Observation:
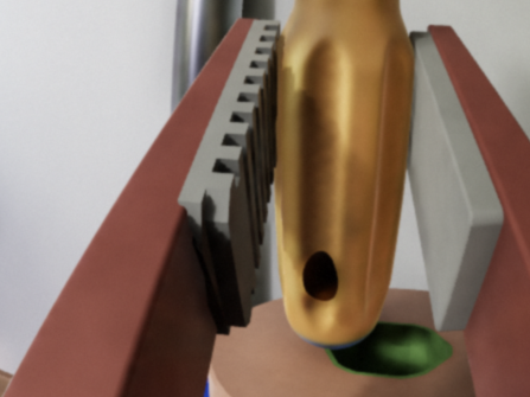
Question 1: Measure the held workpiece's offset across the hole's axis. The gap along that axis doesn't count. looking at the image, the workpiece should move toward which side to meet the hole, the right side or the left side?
the right side
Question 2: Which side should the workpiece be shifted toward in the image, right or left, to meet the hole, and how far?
Right, 10.3 mm
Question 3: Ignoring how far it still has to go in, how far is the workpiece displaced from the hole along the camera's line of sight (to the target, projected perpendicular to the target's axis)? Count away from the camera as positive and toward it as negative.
+2.6 mm
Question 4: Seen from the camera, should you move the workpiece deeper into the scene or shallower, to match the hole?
Shallower
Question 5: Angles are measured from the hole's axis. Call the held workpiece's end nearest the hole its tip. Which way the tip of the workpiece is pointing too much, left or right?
It points too much to the left.
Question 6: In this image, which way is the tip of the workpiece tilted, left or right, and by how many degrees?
Left, 2 degrees
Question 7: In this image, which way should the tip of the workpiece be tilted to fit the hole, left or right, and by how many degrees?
Right, 2 degrees
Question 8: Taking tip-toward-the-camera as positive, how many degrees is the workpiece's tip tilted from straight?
-17 degrees
